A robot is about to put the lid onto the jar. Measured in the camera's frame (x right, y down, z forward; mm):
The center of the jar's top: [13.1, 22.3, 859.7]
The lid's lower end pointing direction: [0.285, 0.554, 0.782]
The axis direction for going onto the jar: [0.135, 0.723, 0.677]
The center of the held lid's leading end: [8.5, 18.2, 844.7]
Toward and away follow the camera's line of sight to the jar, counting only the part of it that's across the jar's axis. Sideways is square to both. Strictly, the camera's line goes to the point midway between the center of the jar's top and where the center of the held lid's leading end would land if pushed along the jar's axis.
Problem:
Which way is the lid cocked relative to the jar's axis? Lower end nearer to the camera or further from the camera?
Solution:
further
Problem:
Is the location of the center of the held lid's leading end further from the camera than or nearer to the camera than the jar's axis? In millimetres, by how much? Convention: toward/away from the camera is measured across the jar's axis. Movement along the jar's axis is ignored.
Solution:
8 mm nearer
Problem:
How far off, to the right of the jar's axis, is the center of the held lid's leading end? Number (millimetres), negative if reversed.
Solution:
-4
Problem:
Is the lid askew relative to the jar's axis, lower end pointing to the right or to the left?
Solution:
right
